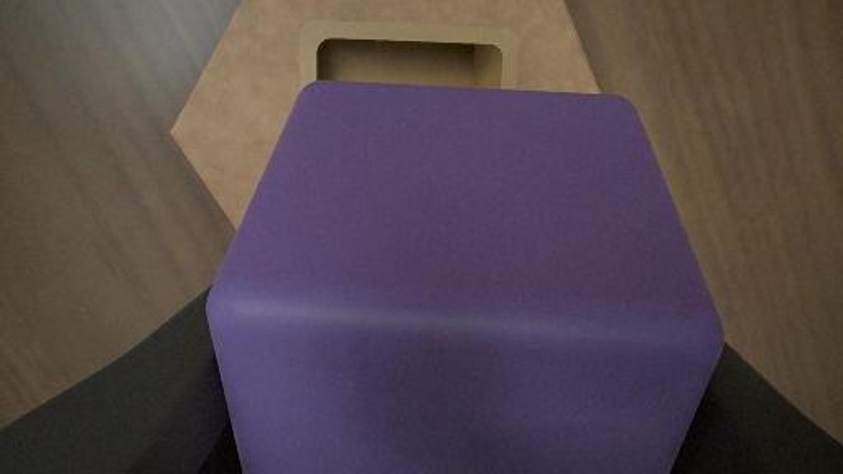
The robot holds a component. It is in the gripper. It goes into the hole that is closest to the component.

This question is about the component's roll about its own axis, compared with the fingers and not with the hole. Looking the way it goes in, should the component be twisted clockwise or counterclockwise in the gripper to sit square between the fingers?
It should be twisted clockwise in the gripper.
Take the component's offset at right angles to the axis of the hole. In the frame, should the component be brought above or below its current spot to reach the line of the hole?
Below
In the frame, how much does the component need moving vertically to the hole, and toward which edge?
2.8 mm, toward the bottom edge
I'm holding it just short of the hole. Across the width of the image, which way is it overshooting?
To the left.
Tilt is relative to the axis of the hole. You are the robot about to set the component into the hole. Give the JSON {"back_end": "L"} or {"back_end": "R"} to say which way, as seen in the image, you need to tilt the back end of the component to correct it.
{"back_end": "R"}
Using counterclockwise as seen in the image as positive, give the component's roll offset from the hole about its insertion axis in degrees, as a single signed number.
2
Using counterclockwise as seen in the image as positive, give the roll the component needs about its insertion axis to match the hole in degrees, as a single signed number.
-2
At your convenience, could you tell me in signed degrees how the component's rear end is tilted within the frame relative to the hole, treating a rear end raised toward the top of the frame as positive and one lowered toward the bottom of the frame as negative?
-18°
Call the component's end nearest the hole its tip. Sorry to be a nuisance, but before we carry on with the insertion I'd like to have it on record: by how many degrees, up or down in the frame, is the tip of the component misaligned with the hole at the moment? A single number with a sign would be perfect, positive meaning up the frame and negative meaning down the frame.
+18°
